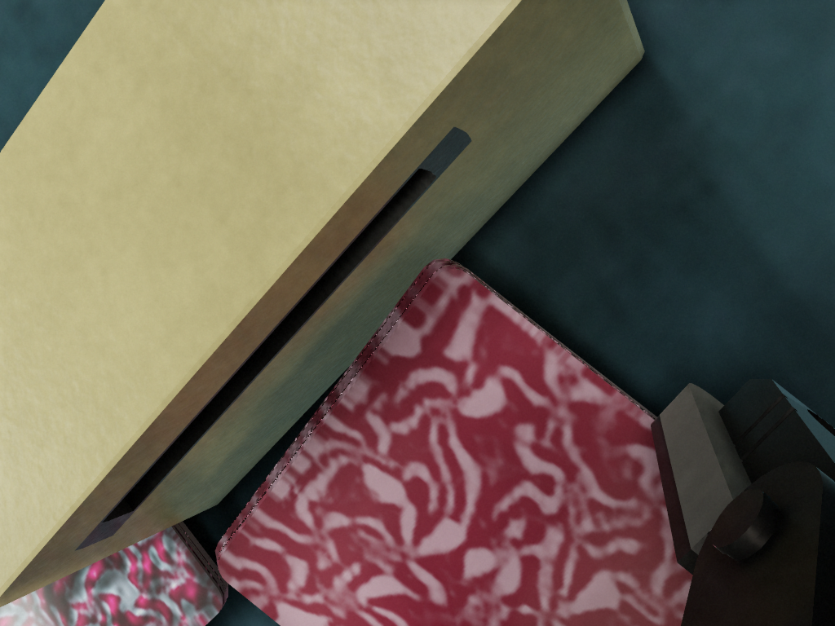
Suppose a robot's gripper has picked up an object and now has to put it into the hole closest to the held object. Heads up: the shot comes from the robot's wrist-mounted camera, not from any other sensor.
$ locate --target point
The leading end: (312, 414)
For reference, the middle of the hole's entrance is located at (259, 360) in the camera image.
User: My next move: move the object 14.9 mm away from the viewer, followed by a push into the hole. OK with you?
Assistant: No. That move goes the wrong way. Swing the object's tail end 11.0° to the left and 8.2° toward the viewer, pivoting on its leading end. Shift the object 14.9 mm toward the viewer. Then slide it straight in.
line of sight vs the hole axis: 73.3°
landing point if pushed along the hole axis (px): (283, 380)
